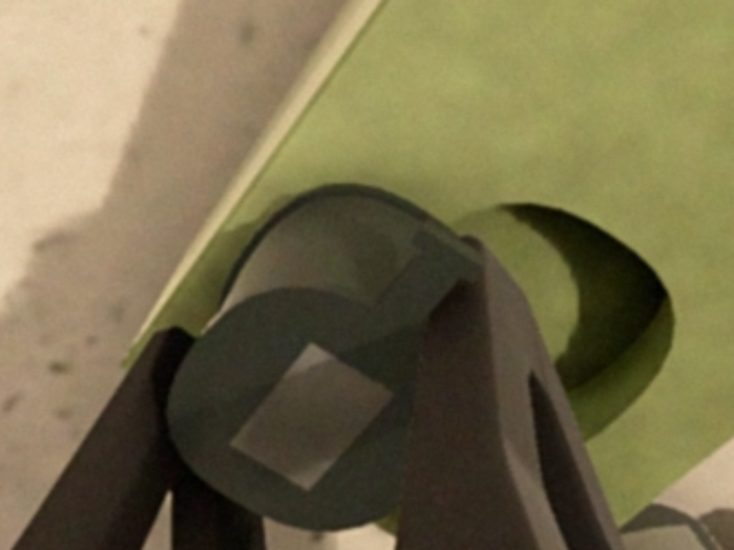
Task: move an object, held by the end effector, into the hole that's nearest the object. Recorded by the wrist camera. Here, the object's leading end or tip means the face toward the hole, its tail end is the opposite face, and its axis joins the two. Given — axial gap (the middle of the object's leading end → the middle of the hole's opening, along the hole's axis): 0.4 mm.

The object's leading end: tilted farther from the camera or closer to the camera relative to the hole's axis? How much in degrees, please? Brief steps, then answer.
If it were straight, the object would be seen about 37° from end-on
It's seen about 38° from end-on
Its tail end leans 38 - 37 = 1° farther from the camera, so its leading end points closer to the camera
Answer: closer, 1°
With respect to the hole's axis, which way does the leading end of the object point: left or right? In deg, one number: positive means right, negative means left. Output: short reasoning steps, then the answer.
Leading end at (351, 306)
20 mm back along its center line: (310, 417)
If it were straight, that would be at (312, 414)
The difference has a component of 1.8 px left
At about 9.62 px/mm, that's 1.8 / 9.62 = 0.2 mm
Its tail end leans asin(0.2 / 20) = 1° that way, so its leading end points right
Answer: 1
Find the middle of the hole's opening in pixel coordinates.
(513, 342)
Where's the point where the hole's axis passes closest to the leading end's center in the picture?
(512, 345)
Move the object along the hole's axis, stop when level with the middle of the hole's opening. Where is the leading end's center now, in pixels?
(351, 304)
